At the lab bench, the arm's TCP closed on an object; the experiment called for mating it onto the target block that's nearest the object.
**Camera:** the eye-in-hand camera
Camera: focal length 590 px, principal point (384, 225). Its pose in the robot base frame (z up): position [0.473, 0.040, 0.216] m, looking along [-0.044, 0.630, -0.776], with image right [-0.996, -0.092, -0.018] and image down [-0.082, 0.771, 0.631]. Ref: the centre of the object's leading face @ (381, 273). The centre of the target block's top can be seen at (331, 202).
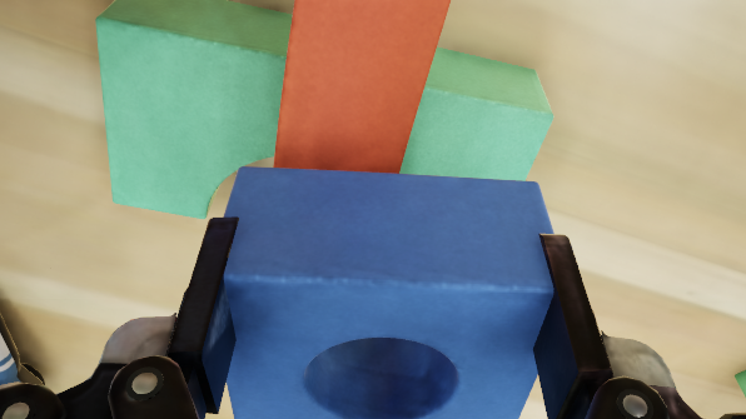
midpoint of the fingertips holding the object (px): (389, 229)
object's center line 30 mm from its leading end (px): (381, 360)
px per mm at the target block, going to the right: 3.3
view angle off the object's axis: 47°
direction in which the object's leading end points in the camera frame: [0.00, -0.68, 0.74]
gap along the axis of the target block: 17.4 mm
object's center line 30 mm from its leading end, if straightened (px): (379, 355)
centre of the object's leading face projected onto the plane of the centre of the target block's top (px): (382, 234)
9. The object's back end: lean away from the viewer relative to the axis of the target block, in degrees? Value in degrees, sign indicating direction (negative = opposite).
3
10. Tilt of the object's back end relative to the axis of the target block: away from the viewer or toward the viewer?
away
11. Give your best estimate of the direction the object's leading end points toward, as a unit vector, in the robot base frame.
[0.02, -0.06, -1.00]
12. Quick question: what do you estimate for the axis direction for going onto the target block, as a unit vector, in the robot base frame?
[0.00, 0.00, -1.00]
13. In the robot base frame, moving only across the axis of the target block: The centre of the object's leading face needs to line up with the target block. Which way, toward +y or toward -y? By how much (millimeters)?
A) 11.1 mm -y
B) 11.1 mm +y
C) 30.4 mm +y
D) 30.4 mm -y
A
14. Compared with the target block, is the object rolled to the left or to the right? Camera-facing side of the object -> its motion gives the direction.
left
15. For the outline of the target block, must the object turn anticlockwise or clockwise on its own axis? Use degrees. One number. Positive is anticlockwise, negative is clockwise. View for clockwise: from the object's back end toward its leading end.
-8
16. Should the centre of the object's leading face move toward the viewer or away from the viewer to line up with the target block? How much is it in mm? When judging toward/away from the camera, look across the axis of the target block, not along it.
toward, 11.1 mm
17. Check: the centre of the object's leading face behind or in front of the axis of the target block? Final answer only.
behind
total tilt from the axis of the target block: 4°
